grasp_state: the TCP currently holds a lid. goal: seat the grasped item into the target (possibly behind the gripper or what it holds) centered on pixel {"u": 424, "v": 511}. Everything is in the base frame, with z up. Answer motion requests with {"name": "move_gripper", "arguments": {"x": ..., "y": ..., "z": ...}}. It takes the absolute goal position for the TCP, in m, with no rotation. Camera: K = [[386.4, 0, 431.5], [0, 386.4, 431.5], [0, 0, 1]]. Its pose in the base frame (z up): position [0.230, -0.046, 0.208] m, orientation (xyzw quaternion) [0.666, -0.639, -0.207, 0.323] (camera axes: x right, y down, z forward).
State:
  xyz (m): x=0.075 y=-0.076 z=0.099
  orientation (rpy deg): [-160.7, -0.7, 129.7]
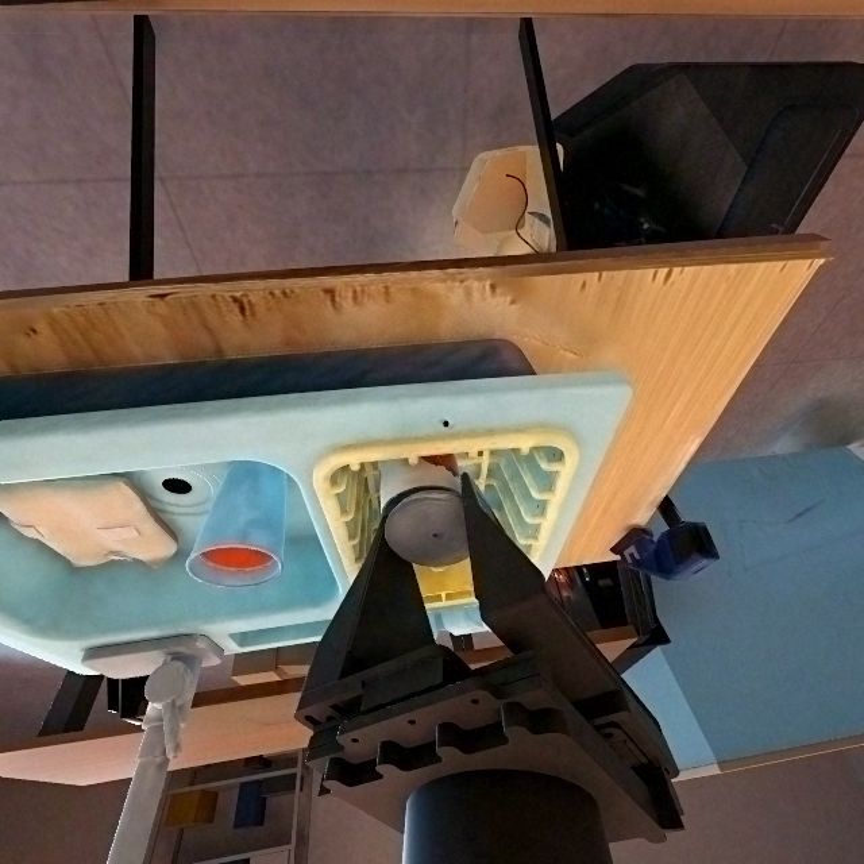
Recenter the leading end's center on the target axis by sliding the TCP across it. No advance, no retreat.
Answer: {"name": "move_gripper", "arguments": {"x": 0.064, "y": -0.074, "z": 0.099}}
